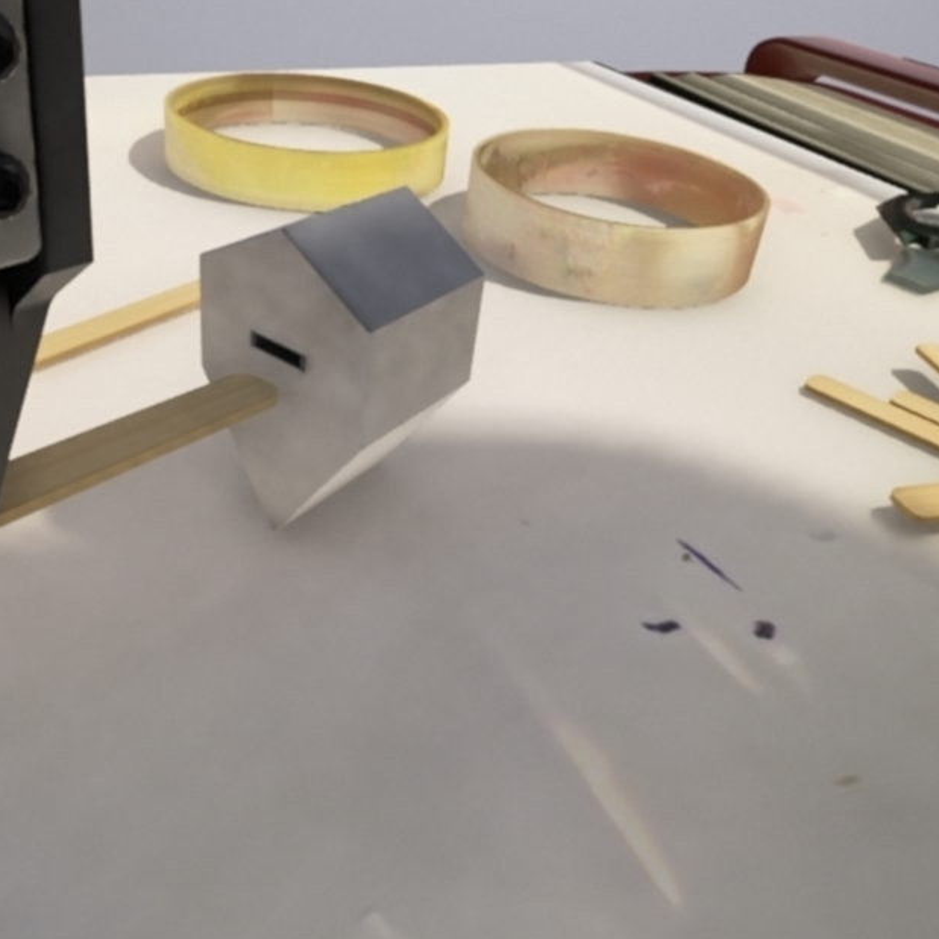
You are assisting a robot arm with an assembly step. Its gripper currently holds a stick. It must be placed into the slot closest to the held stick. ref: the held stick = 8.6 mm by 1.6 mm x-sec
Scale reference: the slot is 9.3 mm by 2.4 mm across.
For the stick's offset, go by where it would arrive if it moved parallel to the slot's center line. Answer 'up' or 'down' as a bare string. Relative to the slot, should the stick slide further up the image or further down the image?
up
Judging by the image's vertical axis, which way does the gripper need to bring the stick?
Up
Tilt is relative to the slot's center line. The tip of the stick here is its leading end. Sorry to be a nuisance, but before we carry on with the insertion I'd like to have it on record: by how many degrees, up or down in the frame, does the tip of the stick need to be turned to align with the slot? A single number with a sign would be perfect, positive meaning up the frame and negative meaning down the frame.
+3°
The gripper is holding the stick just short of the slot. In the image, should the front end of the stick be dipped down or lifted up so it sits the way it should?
up
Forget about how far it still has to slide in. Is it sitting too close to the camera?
Yes
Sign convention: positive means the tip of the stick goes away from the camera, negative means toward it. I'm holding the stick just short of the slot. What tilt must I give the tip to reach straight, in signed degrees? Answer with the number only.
-4
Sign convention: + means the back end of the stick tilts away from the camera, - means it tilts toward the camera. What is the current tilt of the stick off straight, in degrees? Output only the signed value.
-4
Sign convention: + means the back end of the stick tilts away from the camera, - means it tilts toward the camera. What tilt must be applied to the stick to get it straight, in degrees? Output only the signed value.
+4
